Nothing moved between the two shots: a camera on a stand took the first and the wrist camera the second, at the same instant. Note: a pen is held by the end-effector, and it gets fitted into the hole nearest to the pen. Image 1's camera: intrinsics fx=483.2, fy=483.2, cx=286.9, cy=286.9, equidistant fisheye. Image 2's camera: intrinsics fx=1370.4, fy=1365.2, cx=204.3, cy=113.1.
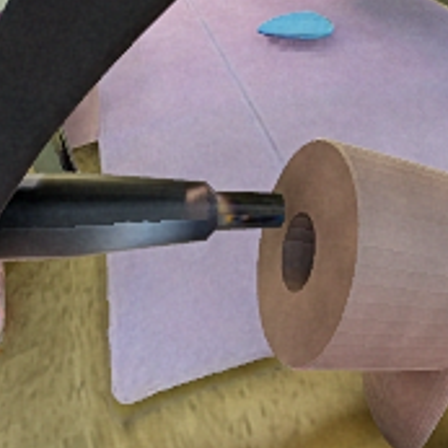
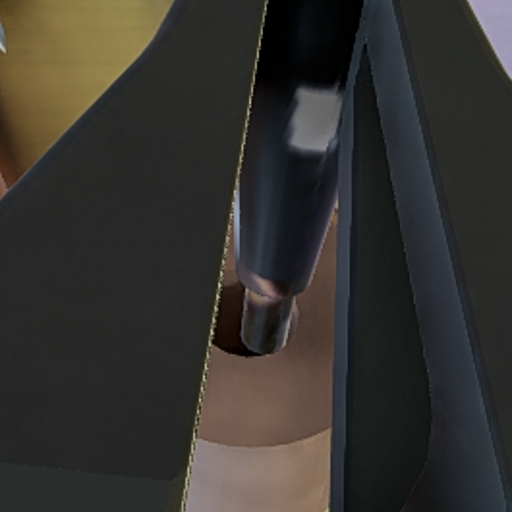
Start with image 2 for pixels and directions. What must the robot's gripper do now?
Tilt the pen's back end 10 degrees towards the camera, pivoting on its leading end. Shift the pen 2.7 mm left and 6.1 mm away from the camera. Then guide it straight in.
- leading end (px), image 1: (280, 210)
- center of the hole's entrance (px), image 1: (297, 252)
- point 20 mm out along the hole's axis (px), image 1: (175, 237)
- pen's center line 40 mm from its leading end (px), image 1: (16, 213)
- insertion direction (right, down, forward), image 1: [0.91, 0.09, 0.40]
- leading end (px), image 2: (263, 336)
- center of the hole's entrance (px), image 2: (246, 311)
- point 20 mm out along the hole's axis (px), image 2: (259, 221)
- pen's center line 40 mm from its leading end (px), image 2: (302, 81)
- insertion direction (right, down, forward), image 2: [-0.06, 0.63, 0.77]
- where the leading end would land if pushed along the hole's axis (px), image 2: (260, 357)
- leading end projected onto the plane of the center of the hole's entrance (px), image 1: (309, 215)
